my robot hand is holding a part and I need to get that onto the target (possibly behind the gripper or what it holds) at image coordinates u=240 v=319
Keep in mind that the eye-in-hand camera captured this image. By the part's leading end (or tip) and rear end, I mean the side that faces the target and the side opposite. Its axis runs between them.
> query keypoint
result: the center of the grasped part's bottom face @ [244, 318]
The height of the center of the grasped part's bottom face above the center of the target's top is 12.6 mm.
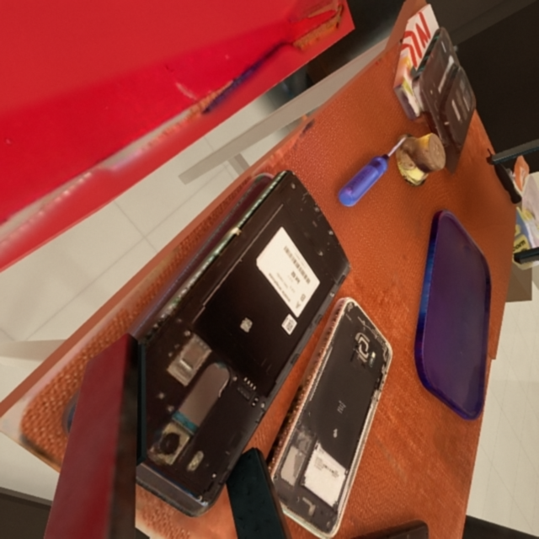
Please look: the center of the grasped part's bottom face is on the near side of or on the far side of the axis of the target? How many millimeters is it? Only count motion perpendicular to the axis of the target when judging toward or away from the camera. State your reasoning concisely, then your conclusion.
Leading end at [244, 318], target at [240, 319]
Gap along the axis ≈ 12.6 mm
Pushed straight on, it lands at [229, 319]
Its miss has a component of 11.2 px to the near side
Scale that way ≈ 1.51 px/mm
Offset = 11.2 / 1.51 = 7.4 mm
Final answer: 7.4 mm to the near side
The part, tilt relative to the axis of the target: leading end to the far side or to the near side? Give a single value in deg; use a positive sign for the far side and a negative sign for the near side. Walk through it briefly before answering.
Leading end at [244, 318]
10 mm back along its center line: [257, 320]
If it were straight, that would be at [257, 317]
The difference has a component of 0.1 px to the near side
At about 1.59 px/mm, that's 0.1 / 1.59 = 0.1 mm
Its rear end leans asin(0.1 / 10) = 1° that way, so its leading end points to the far side
Final answer: 1
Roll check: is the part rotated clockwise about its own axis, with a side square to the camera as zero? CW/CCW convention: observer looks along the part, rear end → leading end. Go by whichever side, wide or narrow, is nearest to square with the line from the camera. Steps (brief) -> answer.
Across its leading end, its midline runs from [142, 462] to [314, 219]
Square to the camera, that would run from [218, 478] to [267, 175]
So it's rolled about 33° clockwise
Final answer: Yes
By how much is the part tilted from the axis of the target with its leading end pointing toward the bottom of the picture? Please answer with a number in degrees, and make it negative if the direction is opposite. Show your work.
Leading end at [244, 318]
10 mm back along its center line: [257, 320]
If it were straight, that would be at [257, 317]
The difference has a component of 3.0 px toward the bottom of the picture
At about 2.09 px/mm, that's 3.0 / 2.09 = 1.4 mm
Its rear end leans asin(1.4 / 10) = 8° that way, so its leading end points toward the top of the picture
Final answer: -8
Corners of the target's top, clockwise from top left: [267, 164], [339, 260], [205, 528], [51, 431]
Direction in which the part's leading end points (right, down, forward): [-0.67, 0.00, 0.75]
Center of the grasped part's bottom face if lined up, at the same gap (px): [255, 318]
